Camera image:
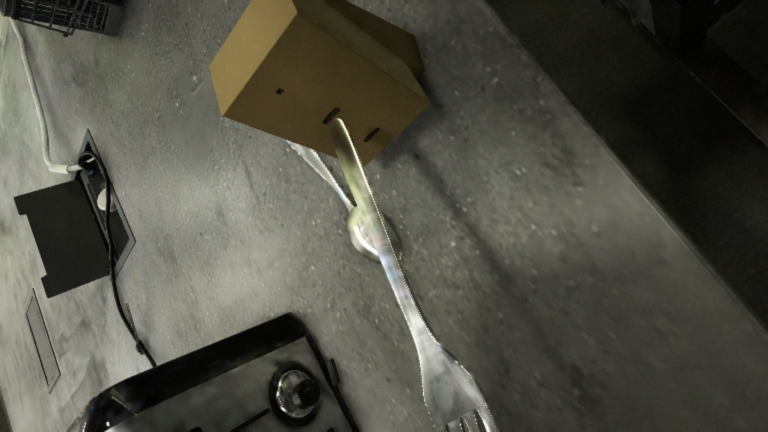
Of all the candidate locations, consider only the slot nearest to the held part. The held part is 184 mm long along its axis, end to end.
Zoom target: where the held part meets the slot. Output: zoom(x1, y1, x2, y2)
zoom(250, 40, 390, 180)
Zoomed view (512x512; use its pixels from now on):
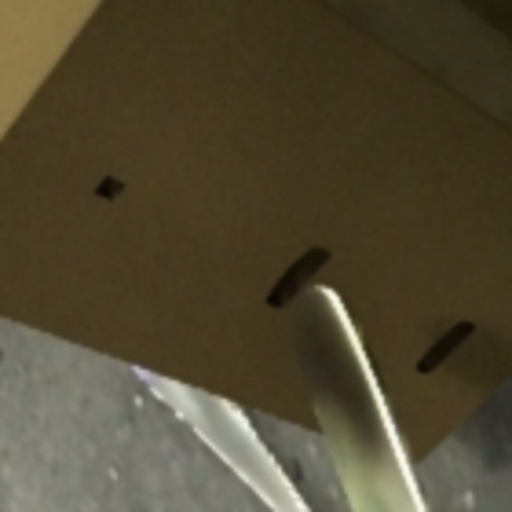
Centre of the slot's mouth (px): (296, 277)
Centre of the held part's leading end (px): (305, 298)
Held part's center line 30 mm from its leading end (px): (364, 436)
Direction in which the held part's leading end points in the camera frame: [-0.33, -0.74, 0.58]
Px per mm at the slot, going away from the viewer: 4.7
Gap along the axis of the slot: 15.4 mm
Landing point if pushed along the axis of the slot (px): (273, 226)

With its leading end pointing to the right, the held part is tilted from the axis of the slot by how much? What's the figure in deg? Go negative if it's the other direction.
0

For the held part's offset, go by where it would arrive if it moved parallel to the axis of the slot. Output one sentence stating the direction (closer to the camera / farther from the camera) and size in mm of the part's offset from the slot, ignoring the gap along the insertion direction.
The part is 11.4 mm closer to the camera.

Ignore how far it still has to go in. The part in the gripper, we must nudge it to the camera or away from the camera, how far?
Away from the camera, 11.4 mm.

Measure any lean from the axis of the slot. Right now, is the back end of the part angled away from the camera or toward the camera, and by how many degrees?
Toward the camera, 7 degrees

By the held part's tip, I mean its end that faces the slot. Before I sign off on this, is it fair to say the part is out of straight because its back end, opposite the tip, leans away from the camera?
No
